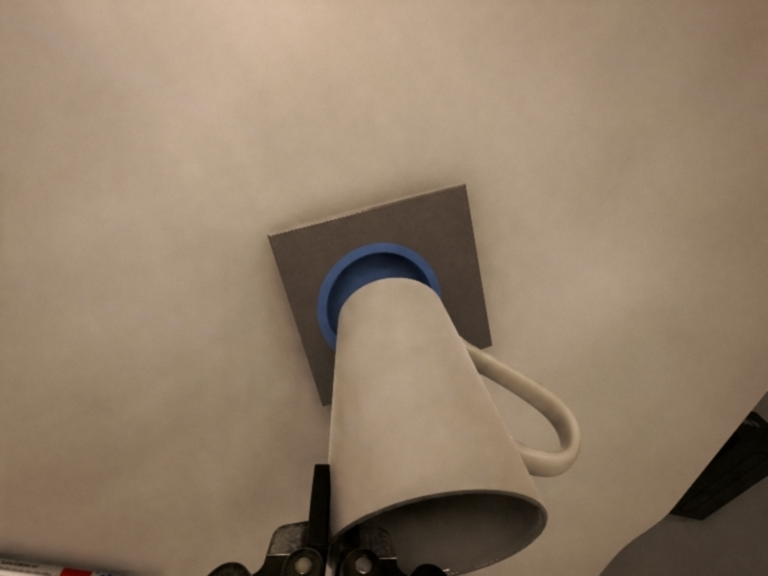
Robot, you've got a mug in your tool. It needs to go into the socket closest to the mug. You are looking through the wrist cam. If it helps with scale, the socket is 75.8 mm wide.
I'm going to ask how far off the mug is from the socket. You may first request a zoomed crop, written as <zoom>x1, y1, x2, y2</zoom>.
<zoom>130, 100, 590, 560</zoom>
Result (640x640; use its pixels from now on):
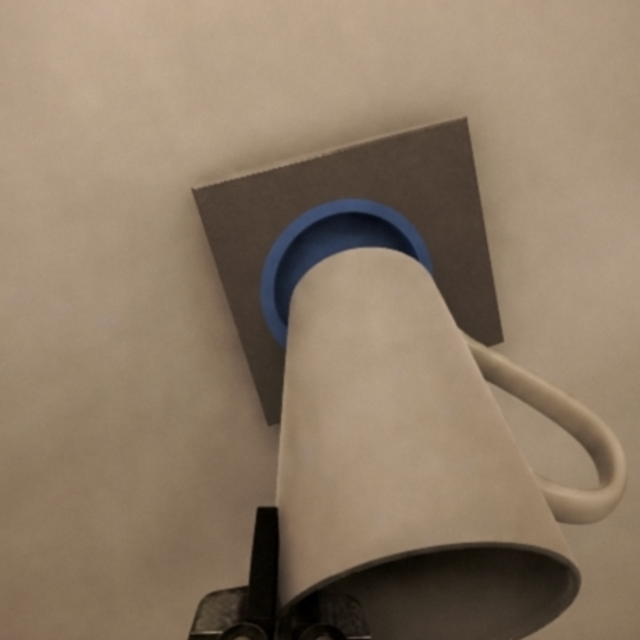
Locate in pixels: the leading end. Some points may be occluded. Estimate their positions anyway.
(363, 307)
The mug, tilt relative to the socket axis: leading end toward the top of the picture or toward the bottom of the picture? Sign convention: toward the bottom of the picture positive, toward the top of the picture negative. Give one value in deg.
-23.7
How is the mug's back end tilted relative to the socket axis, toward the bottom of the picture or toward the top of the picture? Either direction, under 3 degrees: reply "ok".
Down
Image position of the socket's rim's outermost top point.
(350, 211)
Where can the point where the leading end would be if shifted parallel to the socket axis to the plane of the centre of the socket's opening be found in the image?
(355, 298)
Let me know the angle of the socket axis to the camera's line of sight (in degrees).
21.3
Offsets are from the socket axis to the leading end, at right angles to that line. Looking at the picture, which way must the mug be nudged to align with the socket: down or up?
Up
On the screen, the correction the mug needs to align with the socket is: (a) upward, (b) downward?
(a) upward
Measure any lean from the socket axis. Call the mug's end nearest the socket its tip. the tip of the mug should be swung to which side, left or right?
left
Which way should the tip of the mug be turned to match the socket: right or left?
Left
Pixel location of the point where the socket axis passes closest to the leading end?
(358, 296)
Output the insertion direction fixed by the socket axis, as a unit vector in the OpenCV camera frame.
[-0.26, -0.21, 0.94]
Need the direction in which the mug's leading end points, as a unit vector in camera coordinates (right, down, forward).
[-0.12, -0.59, 0.80]
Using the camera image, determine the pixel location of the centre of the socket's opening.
(350, 288)
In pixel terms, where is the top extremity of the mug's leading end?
(369, 246)
